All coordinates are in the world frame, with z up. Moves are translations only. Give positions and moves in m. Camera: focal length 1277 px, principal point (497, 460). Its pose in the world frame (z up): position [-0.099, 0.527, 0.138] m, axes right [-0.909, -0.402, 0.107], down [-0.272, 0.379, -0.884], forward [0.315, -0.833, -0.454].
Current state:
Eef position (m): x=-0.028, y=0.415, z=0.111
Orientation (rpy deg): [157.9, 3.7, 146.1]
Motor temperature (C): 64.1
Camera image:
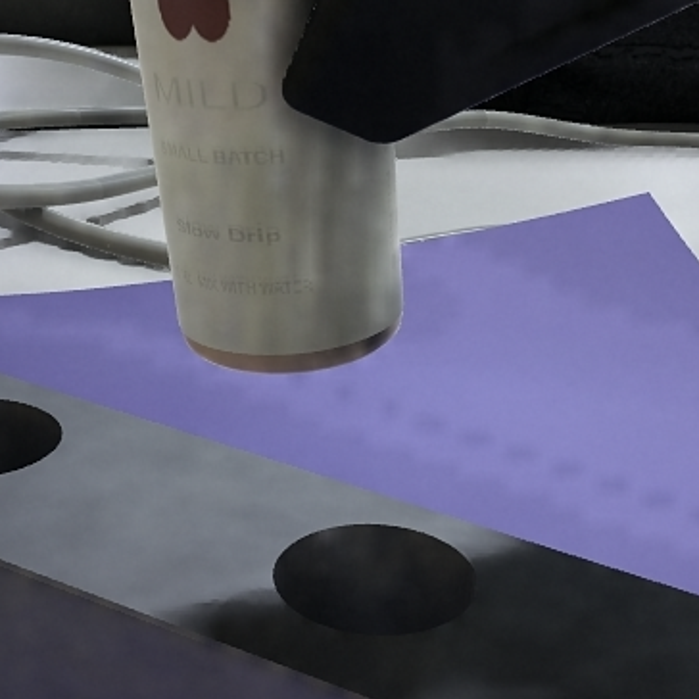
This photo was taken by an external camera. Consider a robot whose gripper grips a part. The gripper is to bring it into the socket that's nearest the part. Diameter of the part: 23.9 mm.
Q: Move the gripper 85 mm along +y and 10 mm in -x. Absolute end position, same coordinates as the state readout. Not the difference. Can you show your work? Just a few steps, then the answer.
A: Now at x=-0.028, y=0.415, z=0.111
Move by x=-0.010, y=0.085, z=0.000
x: -0.028 - 0.010 = -0.038
y: 0.415 + 0.085 = 0.500
z: 0.111 + 0.000 = 0.111
Final answer: x=-0.038, y=0.500, z=0.111
